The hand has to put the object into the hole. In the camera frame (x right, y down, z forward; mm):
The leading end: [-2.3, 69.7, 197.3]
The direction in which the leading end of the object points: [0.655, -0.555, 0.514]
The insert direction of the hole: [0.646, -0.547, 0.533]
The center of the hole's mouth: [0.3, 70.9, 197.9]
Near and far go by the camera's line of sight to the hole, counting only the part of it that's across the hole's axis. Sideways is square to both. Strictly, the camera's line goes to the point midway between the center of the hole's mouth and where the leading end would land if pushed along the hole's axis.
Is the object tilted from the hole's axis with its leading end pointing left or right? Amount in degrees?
0 deg
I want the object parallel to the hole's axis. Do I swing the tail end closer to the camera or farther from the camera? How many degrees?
1 deg closer
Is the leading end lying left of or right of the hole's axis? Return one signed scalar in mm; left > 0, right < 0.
2.5
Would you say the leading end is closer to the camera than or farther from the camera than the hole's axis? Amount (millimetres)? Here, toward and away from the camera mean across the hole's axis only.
0.5 mm closer
